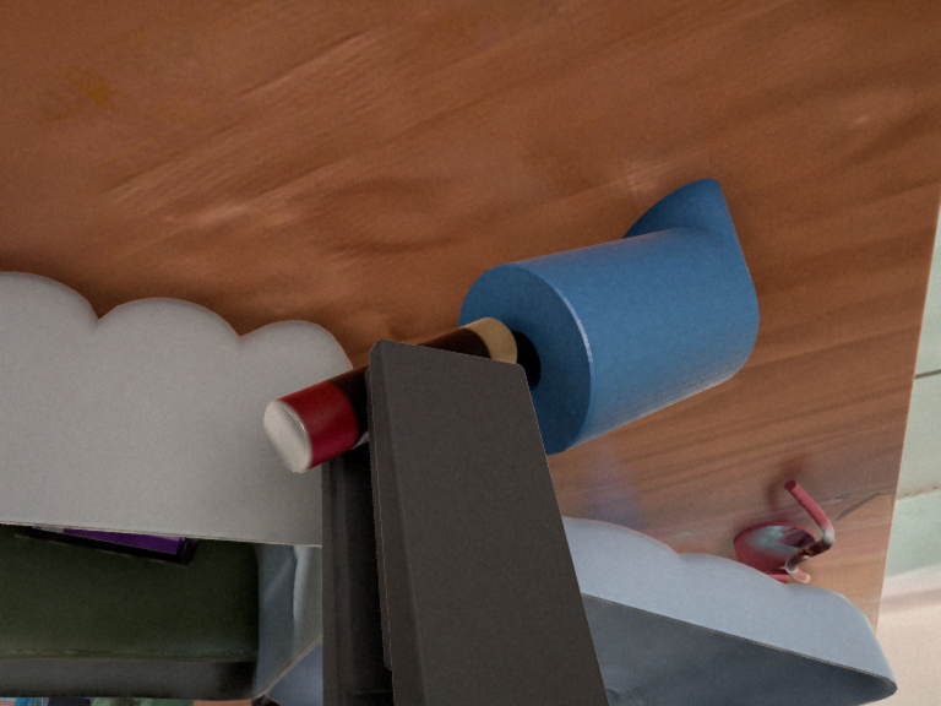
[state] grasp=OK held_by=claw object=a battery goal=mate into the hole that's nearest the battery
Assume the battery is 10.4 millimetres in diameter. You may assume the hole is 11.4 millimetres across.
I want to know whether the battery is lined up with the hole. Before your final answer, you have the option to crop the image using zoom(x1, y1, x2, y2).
zoom(390, 230, 600, 440)
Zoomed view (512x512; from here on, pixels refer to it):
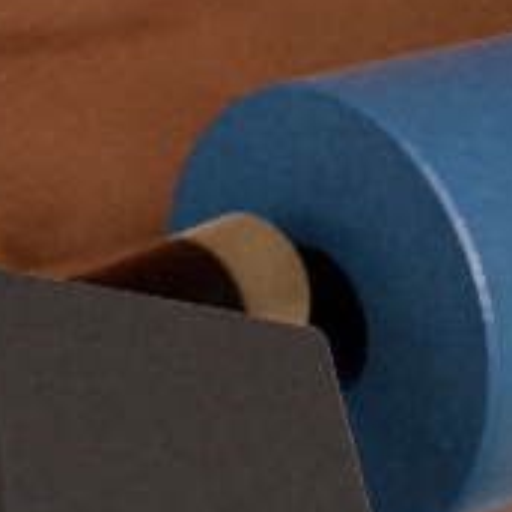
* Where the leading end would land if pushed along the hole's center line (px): [301, 267]
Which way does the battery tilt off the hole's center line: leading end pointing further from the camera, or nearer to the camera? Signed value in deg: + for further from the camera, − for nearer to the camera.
+6
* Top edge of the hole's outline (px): [288, 246]
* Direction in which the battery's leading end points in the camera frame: [0.67, -0.29, 0.68]
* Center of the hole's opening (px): [312, 322]
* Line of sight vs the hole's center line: 50 degrees
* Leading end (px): [269, 276]
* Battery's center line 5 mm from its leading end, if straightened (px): [216, 292]
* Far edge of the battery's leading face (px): [225, 292]
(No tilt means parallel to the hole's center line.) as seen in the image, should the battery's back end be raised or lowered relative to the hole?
it should be raised.
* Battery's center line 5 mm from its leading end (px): [223, 297]
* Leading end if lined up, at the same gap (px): [280, 331]
